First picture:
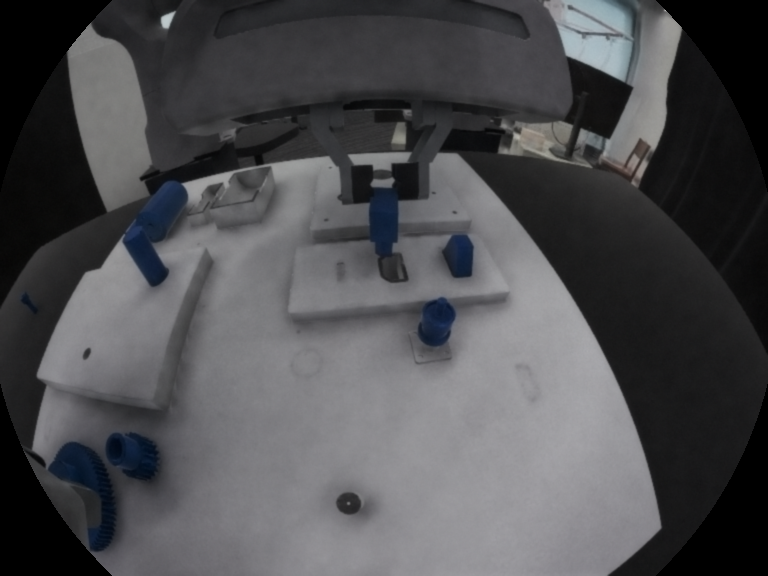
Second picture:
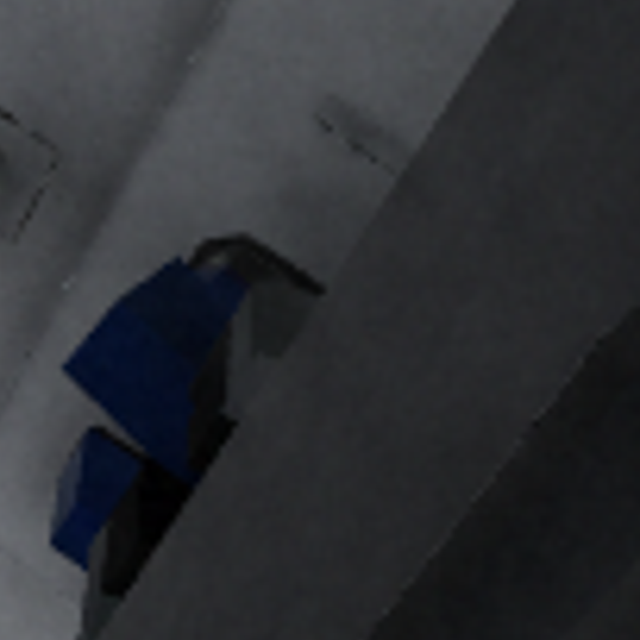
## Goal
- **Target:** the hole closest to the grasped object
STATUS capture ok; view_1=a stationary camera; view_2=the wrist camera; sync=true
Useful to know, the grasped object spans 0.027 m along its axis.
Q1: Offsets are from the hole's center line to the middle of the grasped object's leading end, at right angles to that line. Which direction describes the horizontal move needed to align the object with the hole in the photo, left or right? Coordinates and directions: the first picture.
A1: Right
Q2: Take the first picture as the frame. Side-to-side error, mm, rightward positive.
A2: -5 mm
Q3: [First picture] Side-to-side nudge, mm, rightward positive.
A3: 5 mm
